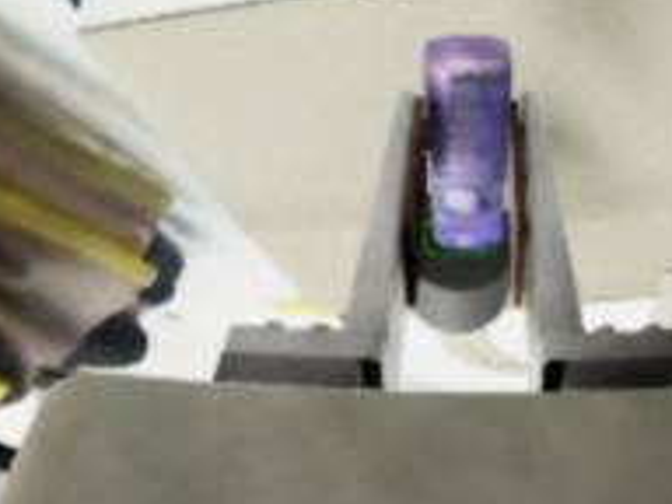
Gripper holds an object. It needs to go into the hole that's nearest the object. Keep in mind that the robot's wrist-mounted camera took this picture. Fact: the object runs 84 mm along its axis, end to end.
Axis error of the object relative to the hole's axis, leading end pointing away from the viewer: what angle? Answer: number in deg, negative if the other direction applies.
-4.2
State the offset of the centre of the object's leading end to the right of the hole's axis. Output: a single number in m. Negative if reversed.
0.003
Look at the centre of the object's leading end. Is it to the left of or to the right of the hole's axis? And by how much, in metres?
right, 0.003 m
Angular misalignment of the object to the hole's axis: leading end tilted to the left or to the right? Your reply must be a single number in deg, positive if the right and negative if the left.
2.0
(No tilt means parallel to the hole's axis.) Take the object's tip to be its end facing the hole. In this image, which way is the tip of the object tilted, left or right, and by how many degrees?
Right, 2.0 degrees
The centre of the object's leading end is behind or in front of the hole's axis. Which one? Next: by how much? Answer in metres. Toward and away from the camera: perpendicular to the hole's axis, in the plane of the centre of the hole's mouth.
in front, 0.012 m
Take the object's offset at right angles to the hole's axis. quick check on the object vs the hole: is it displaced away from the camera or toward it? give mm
toward the camera, 12 mm
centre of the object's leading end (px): (468, 236)
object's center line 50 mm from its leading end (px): (467, 138)
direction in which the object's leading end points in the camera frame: [0.01, 0.65, 0.76]
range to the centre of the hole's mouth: 28.8 cm
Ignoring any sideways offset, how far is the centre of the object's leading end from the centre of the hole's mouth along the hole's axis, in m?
Hard to tell at this size: probably 0.005 to 0.034 m. A closer look would settle it.
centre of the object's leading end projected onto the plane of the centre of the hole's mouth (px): (466, 271)
